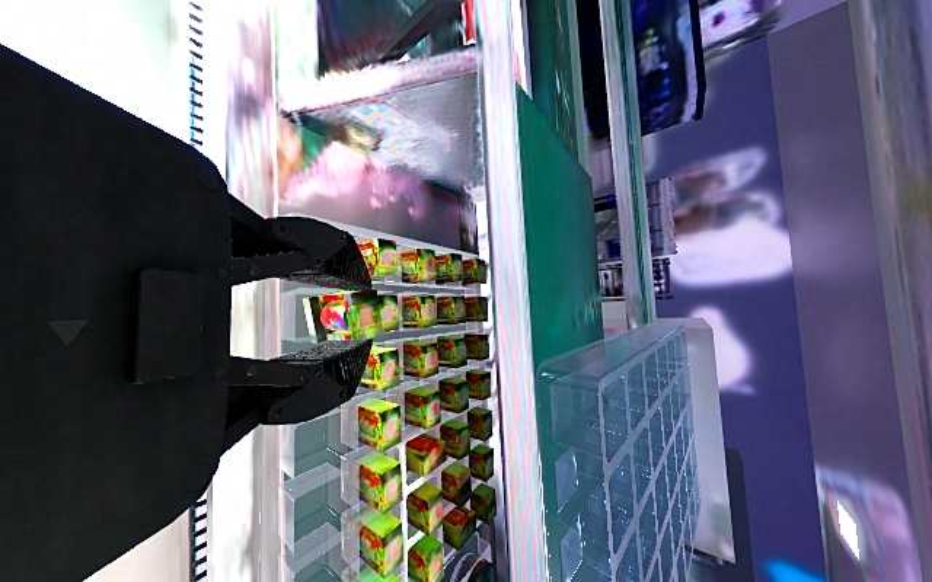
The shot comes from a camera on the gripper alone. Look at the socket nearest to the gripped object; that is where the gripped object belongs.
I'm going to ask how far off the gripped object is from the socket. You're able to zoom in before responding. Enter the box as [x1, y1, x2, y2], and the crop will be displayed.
[270, 230, 420, 380]
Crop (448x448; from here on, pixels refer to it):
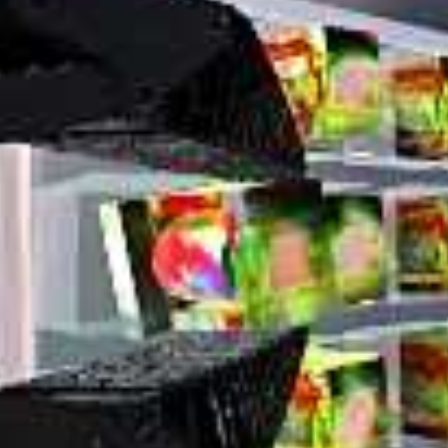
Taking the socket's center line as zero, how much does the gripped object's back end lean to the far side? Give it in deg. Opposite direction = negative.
2
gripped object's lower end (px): (172, 254)
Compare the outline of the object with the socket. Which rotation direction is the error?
Counterclockwise
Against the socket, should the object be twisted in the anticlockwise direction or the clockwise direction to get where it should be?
clockwise
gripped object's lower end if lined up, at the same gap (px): (169, 252)
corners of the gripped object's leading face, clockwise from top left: (100, 216), (219, 194), (236, 287), (121, 320)
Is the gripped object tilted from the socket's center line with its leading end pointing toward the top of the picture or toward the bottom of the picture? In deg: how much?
up, 1°
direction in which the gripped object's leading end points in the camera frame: [-0.81, 0.06, 0.58]
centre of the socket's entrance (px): (162, 252)
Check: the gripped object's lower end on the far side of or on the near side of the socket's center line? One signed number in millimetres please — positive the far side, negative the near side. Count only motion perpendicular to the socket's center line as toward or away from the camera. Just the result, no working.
1
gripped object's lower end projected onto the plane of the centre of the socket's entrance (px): (166, 254)
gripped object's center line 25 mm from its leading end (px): (226, 253)
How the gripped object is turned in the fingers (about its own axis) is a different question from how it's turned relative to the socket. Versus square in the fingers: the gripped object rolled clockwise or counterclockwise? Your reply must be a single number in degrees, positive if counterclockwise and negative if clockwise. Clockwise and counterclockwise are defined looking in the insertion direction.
11
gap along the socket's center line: 3 mm
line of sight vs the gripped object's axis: 28°
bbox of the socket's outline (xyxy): [76, 171, 236, 340]
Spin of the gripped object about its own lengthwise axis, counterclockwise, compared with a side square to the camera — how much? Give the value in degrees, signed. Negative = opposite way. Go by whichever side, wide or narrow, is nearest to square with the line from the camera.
12
